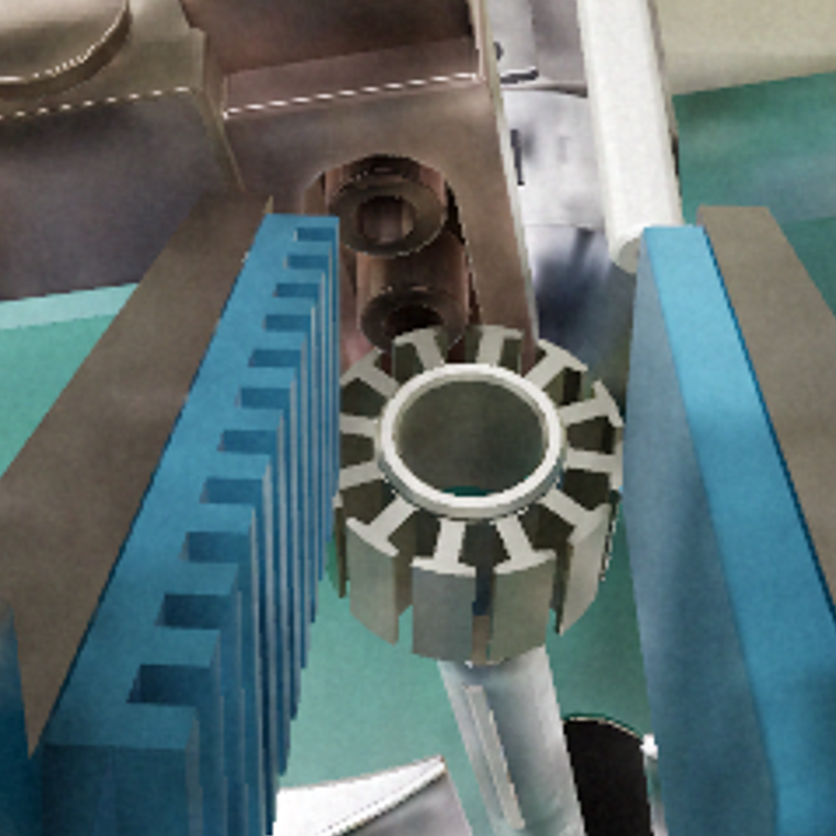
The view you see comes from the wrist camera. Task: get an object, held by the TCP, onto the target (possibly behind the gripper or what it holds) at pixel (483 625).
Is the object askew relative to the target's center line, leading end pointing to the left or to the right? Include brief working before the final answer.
Leading end at [464, 544]
10 mm back along its center line: [470, 448]
If it were straight, that would be at [439, 452]
The difference has a component of 30.2 px to the right
At about 17.78 px/mm, that's 30.2 / 17.78 = 1.7 mm
Its top leans asin(1.7 / 10) = 10° that way, so its leading end points to the left
Answer: Left
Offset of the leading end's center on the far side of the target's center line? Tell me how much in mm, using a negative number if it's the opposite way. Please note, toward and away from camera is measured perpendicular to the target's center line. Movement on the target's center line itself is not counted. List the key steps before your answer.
Leading end at [464, 544], target at [483, 625]
Gap along the axis ≈ 10.8 mm
Pushed straight on, it lands at [487, 628]
Its miss has a component of 4.6 px nearer to the camera
Scale that way ≈ 13.1 px/mm
Offset = 4.6 / 13.1 = 0.4 mm
Answer: -0.4
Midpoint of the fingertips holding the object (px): [477, 354]
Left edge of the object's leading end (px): [324, 569]
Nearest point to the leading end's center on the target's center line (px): [460, 540]
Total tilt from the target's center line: 10 deg
